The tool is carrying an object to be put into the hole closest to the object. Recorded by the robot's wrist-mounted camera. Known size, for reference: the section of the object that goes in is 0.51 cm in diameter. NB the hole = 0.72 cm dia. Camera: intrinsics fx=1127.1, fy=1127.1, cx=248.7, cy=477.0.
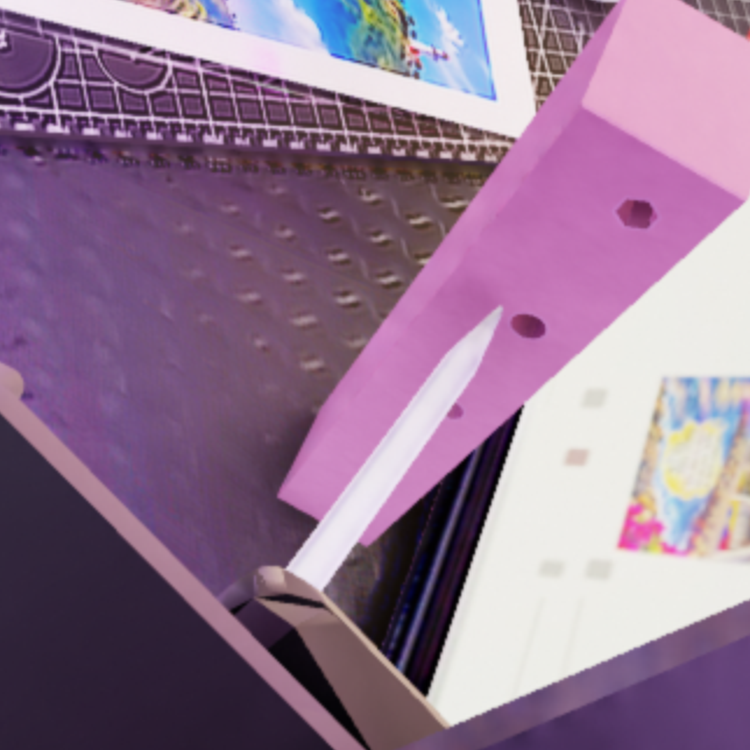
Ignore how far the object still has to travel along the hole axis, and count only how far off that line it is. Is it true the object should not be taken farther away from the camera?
No

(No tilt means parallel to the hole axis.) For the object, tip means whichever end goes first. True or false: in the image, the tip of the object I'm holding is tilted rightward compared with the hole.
True

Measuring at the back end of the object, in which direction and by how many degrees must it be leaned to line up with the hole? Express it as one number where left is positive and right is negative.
-8°

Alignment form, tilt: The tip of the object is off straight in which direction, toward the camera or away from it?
The tip is off straight by 11° away from the camera.

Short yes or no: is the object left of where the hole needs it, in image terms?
Yes

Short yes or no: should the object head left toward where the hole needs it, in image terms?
No

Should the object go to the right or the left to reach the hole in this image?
The right
